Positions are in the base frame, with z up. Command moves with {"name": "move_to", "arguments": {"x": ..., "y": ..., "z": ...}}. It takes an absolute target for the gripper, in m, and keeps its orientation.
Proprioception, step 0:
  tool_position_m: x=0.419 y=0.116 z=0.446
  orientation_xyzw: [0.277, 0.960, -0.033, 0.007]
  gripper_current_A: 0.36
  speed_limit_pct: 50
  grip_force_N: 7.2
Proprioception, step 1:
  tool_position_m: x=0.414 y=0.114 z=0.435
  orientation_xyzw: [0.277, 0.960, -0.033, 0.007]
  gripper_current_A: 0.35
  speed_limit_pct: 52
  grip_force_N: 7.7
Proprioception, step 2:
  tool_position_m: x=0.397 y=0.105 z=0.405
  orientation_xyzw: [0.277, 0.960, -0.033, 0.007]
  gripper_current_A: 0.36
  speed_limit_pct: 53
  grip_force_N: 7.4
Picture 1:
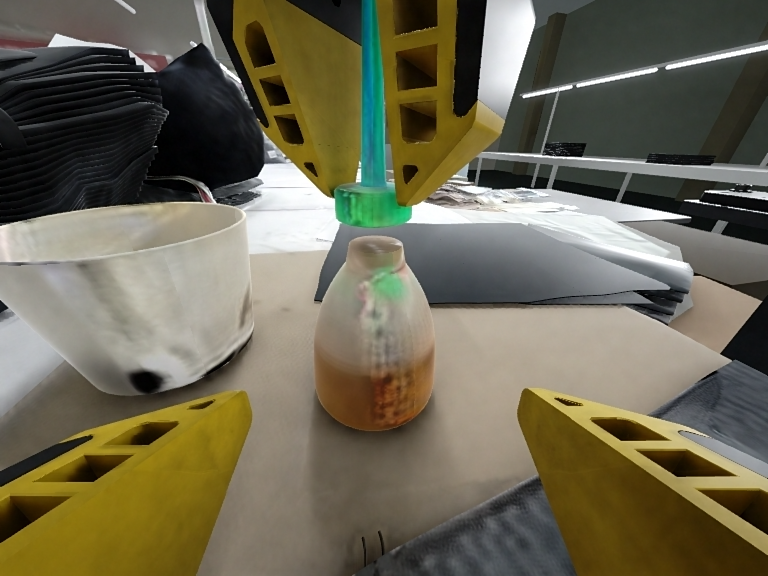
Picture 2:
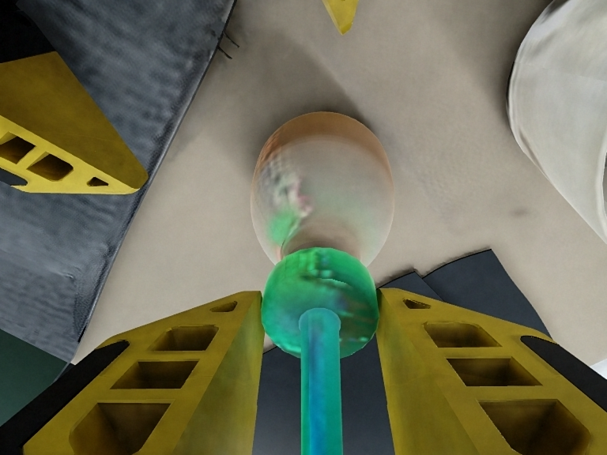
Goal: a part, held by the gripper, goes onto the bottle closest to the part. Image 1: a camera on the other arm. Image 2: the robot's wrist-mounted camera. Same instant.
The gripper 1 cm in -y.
{"name": "move_to", "arguments": {"x": 0.397, "y": 0.095, "z": 0.405}}
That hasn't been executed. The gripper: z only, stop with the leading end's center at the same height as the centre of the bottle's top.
{"name": "move_to", "arguments": {"x": 0.397, "y": 0.105, "z": 0.393}}
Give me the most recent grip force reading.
7.4 N
